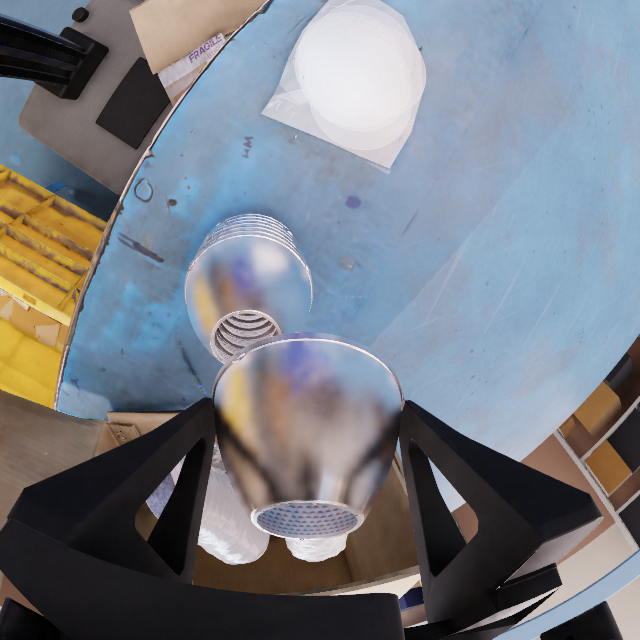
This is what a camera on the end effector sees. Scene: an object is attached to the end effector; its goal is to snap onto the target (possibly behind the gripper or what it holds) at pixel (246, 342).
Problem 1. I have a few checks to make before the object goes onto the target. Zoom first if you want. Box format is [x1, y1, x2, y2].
[120, 280, 450, 610]
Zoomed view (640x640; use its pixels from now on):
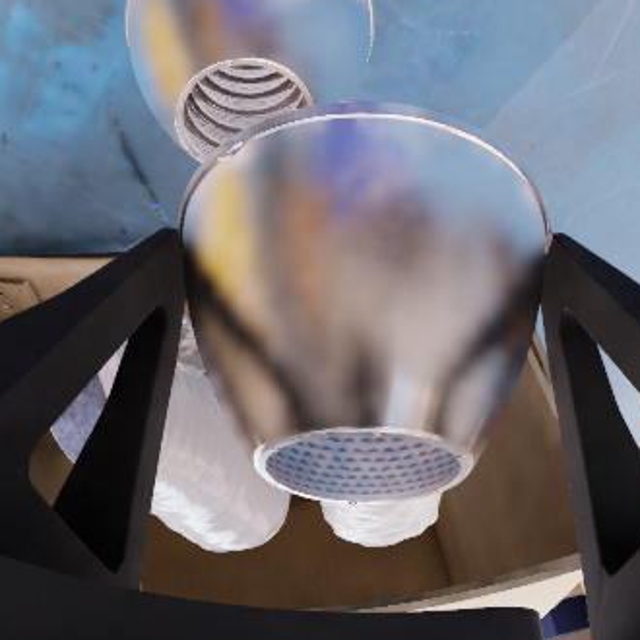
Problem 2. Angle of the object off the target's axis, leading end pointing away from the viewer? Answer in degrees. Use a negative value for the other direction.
-1
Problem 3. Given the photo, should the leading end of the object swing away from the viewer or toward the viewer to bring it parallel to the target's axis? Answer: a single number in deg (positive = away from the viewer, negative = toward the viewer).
+1
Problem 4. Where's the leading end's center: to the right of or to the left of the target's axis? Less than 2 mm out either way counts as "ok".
Right
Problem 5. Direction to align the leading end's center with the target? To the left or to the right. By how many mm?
Left, 21.3 mm
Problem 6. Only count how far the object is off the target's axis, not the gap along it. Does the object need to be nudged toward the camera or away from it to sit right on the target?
Toward it
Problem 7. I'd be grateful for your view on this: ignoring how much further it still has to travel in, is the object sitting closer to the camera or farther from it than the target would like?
farther
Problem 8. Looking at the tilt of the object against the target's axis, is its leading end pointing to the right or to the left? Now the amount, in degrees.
Right, 9°
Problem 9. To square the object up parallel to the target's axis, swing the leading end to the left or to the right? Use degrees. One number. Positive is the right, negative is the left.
-9
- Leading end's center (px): [363, 252]
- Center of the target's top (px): [246, 121]
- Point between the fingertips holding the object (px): [363, 260]
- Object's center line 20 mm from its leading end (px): [363, 339]
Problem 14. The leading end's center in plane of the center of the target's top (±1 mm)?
No
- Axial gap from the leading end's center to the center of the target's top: 31.7 mm
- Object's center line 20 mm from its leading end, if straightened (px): [381, 336]
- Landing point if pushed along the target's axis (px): [343, 152]
